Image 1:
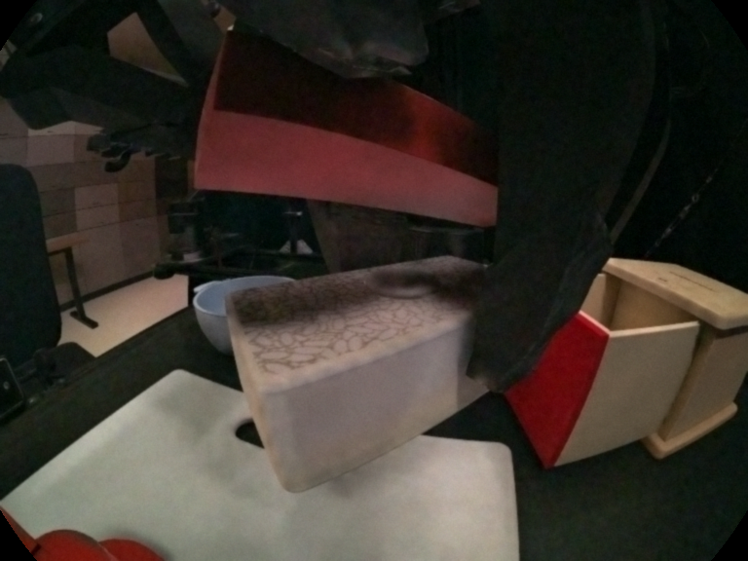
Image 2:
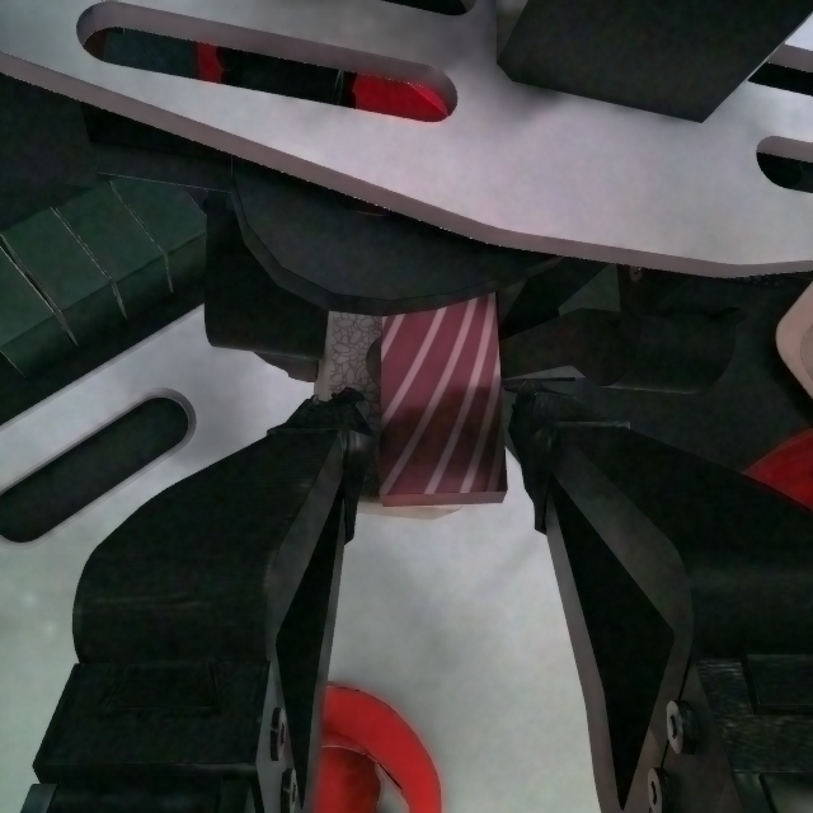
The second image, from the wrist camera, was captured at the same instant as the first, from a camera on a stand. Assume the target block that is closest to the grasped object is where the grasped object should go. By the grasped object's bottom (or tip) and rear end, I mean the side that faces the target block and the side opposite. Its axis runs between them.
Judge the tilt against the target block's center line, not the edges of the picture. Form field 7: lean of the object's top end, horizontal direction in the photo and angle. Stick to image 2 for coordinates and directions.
Left, 15.4°
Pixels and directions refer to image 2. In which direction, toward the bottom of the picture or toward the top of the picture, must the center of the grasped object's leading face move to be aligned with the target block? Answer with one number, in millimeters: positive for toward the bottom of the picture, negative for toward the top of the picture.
-1.3
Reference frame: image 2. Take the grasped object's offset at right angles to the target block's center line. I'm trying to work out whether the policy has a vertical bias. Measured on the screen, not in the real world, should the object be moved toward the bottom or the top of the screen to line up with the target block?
Top
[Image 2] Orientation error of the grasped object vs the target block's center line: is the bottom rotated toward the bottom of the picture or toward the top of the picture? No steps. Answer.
down
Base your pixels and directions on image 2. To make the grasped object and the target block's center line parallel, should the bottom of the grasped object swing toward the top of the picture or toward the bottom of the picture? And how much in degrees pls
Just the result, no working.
up, 8.3 degrees
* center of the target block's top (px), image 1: (403, 276)
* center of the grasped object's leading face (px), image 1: (421, 194)
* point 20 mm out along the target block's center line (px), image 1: (406, 178)
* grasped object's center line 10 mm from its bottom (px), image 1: (418, 145)
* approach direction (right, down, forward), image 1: [-0.02, 0.96, 0.29]
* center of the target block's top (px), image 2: (399, 360)
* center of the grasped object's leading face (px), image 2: (439, 344)
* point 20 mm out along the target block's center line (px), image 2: (419, 332)
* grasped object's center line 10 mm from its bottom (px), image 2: (440, 322)
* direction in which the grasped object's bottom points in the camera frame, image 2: [0.04, 0.40, 0.92]
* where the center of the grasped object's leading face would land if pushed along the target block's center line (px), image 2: (421, 367)
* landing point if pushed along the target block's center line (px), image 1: (417, 283)
